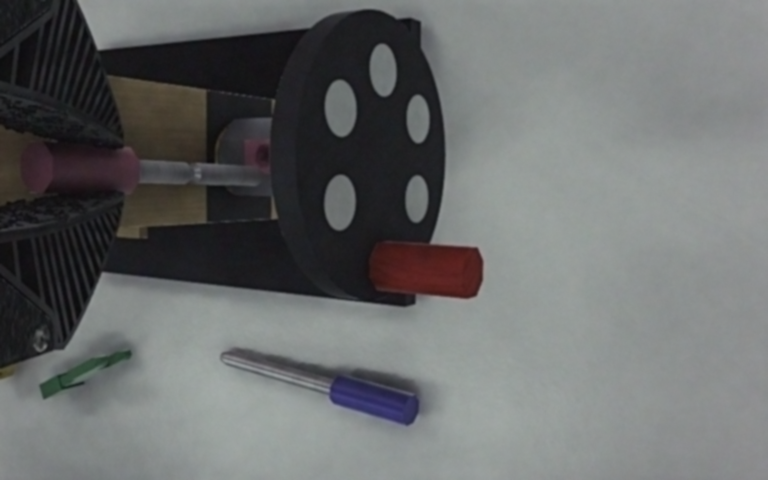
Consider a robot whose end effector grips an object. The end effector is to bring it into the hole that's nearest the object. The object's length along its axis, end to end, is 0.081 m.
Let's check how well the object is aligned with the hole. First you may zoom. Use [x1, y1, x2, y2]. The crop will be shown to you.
[190, 130, 310, 250]
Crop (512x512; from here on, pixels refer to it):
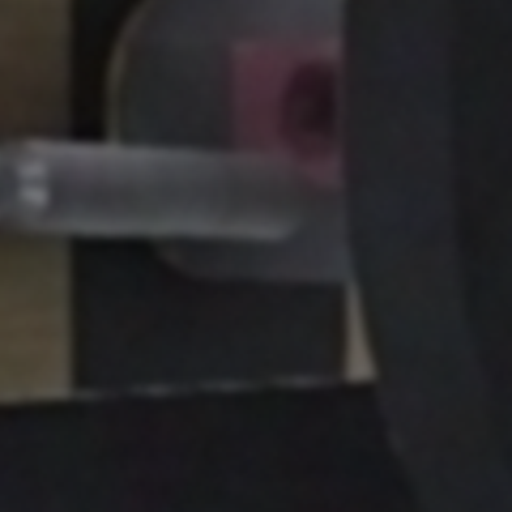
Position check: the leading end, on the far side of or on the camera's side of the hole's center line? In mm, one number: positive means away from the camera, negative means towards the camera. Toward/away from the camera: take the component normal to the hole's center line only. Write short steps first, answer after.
Leading end at (307,198), hole at (315,113)
Gap along the axis ≈ 3.0 mm
Pushed straight in, it lands at (332,198)
Its miss has a component of 18.9 px towards the camera
Scale that way ≈ 10.25 px/mm
Offset = 18.9 / 10.25 = 1.8 mm
Answer: -1.8
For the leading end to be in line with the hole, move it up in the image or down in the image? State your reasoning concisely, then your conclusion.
Leading end at (307,198), hole at (315,113)
Gap along the axis ≈ 3.0 mm
Pushed straight in, it lands at (332,198)
Its miss has a component of 84.2 px down in the image
Scale that way ≈ 13.25 px/mm
Offset = 84.2 / 13.25 = 6.4 mm
Answer: Up
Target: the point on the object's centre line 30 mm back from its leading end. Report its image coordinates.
(19,186)
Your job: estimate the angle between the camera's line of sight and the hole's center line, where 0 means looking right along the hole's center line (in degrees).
40°
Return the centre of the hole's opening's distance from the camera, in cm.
25.7 cm
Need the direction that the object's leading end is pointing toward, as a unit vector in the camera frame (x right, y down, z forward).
[0.51, -0.04, 0.86]
